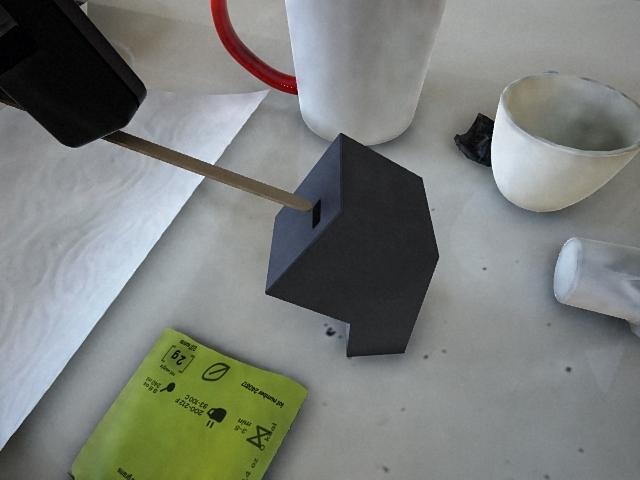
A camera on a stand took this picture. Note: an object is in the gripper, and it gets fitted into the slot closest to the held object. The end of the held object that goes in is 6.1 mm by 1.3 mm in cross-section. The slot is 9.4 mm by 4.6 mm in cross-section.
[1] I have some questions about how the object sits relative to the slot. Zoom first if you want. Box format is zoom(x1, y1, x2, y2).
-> zoom(210, 140, 370, 300)
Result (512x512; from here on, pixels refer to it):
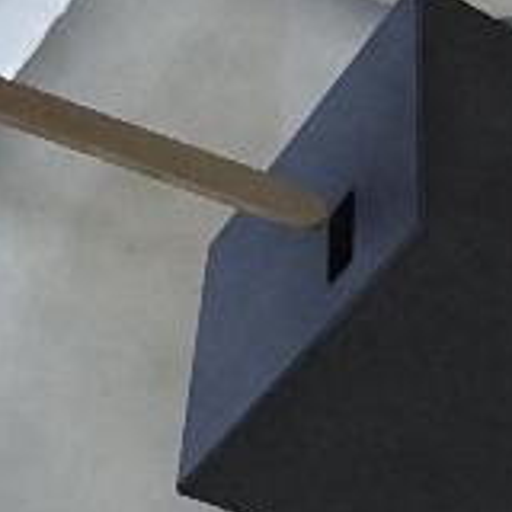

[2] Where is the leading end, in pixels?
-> [323, 216]

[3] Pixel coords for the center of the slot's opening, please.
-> [340, 237]

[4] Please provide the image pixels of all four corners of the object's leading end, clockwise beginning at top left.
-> [327, 195], [324, 228], [319, 237], [322, 204]

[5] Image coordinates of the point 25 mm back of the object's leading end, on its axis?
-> [56, 117]

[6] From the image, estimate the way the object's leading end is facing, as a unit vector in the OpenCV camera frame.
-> [0.92, 0.32, 0.22]

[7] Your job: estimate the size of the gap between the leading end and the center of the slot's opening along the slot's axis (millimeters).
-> 1 mm

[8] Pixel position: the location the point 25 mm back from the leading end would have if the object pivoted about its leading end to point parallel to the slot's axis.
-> [66, 97]

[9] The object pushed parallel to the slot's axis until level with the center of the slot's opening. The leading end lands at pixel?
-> [335, 221]

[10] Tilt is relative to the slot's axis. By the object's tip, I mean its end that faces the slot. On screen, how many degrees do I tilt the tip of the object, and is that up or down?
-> 4°, down

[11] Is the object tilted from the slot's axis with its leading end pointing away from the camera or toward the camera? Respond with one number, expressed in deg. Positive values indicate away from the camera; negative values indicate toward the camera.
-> -9

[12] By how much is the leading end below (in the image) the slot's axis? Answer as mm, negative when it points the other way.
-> -1

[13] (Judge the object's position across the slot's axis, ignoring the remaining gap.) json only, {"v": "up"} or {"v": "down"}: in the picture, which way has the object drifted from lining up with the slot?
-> {"v": "up"}

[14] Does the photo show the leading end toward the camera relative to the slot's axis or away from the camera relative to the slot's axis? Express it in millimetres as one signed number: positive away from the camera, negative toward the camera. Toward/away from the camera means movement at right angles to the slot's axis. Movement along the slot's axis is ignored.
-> 3

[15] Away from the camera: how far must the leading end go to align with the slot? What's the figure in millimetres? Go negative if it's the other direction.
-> -3

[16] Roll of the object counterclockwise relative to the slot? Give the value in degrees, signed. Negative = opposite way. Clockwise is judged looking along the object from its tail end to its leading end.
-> 8

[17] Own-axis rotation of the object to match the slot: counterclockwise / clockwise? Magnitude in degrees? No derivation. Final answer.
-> Clockwise, 8°
